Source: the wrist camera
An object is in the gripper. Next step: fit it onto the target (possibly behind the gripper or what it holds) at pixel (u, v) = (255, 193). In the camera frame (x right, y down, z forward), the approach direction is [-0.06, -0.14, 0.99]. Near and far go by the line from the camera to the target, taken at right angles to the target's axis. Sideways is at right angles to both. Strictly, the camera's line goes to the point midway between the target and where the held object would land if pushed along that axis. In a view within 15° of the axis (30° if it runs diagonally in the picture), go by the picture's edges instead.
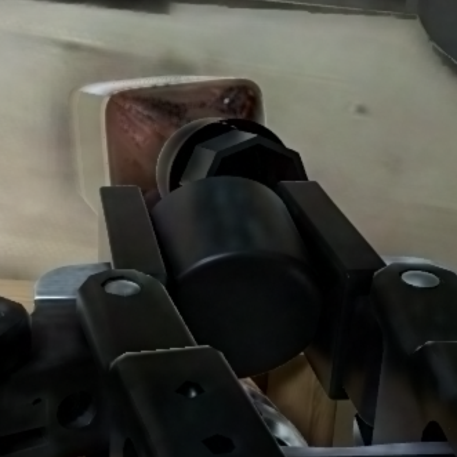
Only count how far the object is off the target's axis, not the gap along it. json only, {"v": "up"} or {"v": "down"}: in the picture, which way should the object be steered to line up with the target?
{"v": "up"}

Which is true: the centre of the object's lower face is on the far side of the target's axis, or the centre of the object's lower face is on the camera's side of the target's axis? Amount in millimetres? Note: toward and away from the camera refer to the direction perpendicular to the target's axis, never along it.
7 mm to the camera's side

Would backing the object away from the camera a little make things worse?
No

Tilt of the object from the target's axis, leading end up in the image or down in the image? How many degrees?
25° up

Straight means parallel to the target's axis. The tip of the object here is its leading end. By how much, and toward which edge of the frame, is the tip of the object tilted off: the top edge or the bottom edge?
25° toward the top edge

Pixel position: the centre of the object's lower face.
(214, 239)

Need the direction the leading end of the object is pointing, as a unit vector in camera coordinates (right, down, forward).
[-0.03, -0.59, 0.81]

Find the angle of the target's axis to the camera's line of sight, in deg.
19

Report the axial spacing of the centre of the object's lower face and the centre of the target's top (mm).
15

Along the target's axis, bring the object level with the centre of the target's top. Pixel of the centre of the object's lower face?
(194, 224)

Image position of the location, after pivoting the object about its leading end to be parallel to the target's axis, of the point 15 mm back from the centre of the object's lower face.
(239, 256)

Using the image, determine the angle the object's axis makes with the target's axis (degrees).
28
